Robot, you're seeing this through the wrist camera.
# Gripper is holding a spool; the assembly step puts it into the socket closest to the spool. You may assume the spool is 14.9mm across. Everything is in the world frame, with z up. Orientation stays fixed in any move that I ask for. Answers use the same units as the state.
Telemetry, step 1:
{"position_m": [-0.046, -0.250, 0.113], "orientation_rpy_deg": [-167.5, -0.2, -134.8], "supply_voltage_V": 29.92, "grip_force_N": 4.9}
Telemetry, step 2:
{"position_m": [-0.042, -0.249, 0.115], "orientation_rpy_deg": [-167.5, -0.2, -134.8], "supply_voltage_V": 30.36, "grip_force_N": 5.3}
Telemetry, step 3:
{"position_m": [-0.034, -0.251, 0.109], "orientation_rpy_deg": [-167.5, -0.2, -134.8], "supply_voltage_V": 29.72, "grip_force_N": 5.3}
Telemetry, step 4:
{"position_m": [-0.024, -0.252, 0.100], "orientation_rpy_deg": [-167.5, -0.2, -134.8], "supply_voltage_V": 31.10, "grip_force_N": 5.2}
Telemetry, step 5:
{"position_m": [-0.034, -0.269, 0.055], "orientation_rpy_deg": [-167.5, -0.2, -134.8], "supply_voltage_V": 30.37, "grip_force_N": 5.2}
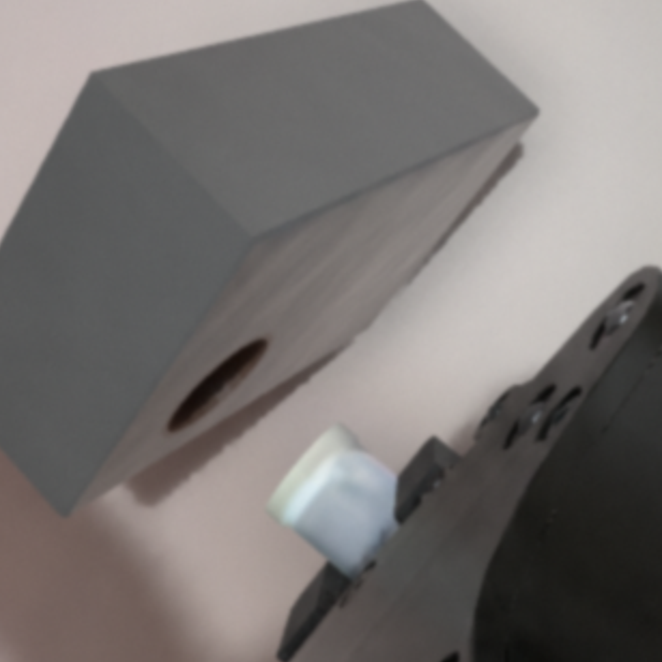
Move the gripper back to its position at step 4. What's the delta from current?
[0.010, 0.017, 0.045]
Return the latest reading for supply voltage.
30.37 V
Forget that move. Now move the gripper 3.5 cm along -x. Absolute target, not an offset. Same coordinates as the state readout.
[-0.069, -0.269, 0.055]
